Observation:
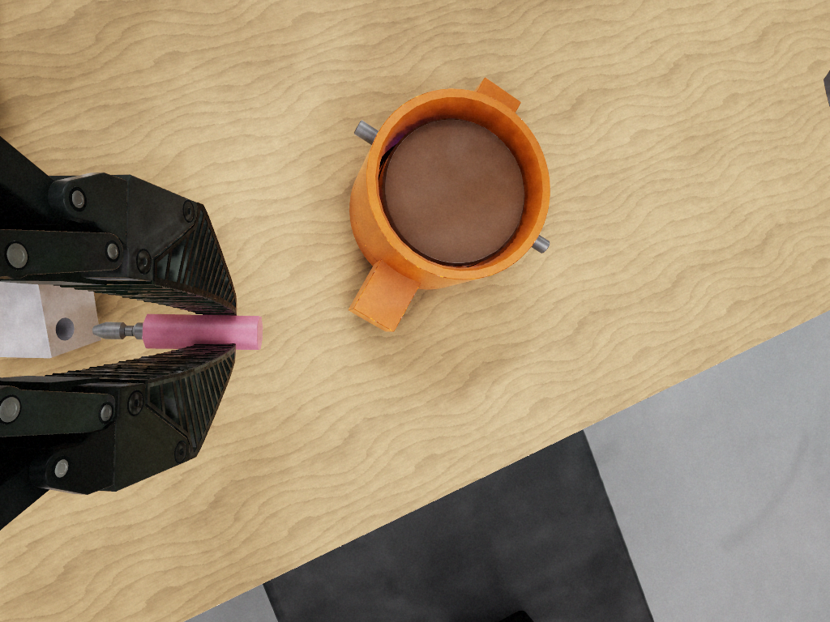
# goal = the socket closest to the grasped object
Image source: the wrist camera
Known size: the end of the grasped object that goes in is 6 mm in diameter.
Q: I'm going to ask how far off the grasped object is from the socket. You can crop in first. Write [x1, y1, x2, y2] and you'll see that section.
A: [0, 220, 230, 450]
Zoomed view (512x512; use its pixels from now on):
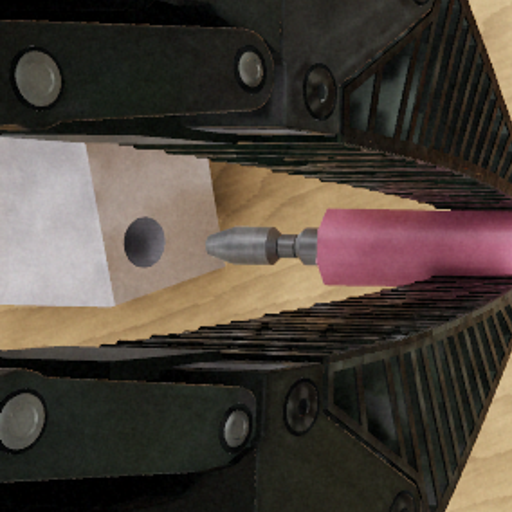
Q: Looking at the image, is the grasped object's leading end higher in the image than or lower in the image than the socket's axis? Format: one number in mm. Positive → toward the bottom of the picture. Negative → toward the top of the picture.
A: 0.3
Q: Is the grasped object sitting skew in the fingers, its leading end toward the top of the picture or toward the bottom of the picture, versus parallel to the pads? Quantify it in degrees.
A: 0 degrees
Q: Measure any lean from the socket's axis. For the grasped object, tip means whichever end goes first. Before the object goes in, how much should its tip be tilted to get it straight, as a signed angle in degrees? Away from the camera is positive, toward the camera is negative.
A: +18°
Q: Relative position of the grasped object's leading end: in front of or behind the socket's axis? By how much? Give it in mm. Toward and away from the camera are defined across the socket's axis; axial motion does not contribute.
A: 3.8 mm in front
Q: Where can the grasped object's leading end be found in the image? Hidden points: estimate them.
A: (208, 245)
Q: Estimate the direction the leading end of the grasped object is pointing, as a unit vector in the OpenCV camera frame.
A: [-0.99, -0.02, -0.12]
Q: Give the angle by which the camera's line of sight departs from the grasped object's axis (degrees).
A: 67
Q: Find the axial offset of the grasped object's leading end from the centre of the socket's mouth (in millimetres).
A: 15.2
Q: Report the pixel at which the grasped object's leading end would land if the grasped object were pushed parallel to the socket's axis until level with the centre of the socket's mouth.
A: (125, 244)
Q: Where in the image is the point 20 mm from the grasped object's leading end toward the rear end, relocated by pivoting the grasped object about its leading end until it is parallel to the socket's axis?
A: (322, 246)
